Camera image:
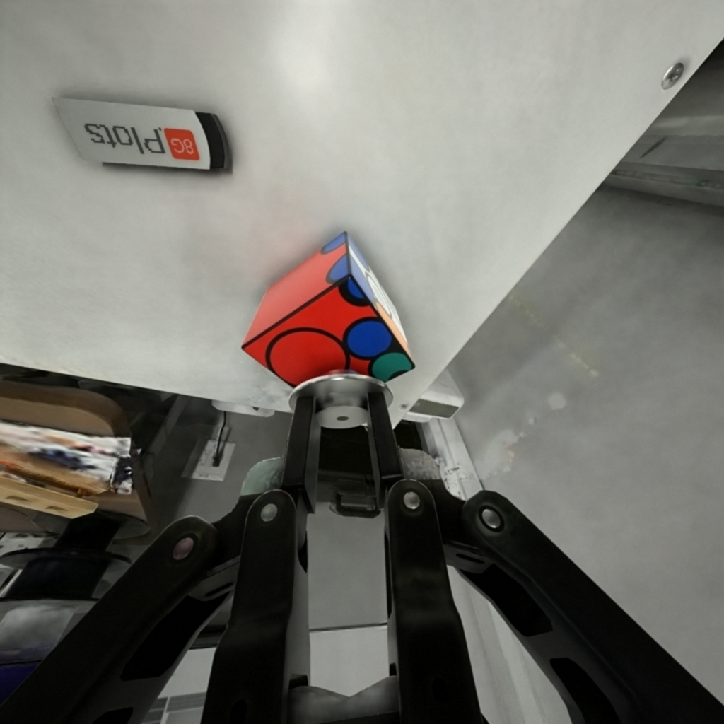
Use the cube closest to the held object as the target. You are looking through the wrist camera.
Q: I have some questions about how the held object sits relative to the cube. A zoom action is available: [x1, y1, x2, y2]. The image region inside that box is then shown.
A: [140, 180, 480, 520]
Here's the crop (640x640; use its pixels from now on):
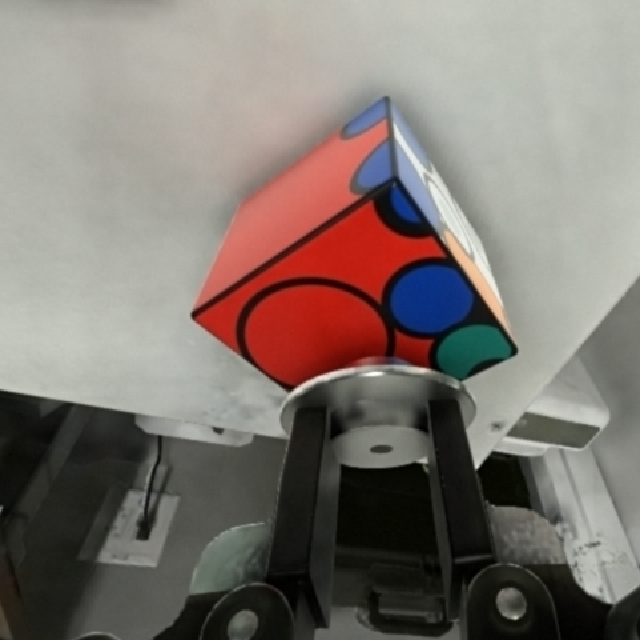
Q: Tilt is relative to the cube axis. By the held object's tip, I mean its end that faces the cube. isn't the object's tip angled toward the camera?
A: yes
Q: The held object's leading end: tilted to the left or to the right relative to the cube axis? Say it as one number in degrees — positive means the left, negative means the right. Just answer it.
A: 1
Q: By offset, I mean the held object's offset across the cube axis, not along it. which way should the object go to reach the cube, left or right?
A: left
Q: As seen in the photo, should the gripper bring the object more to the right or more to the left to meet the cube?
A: It should bring it more to the left.
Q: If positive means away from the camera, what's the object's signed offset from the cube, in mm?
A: +8 mm
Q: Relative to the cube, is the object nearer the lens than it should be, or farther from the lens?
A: Farther
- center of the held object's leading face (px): (378, 377)
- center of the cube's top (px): (365, 338)
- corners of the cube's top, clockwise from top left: (185, 318), (396, 176), (521, 355), (346, 439)
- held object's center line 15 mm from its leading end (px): (380, 436)
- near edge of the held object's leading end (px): (379, 355)
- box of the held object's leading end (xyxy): [337, 355, 419, 396]
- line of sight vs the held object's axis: 60°
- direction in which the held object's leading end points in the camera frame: [-0.08, -0.83, 0.56]
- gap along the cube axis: 0.5 cm
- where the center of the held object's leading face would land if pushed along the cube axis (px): (378, 362)
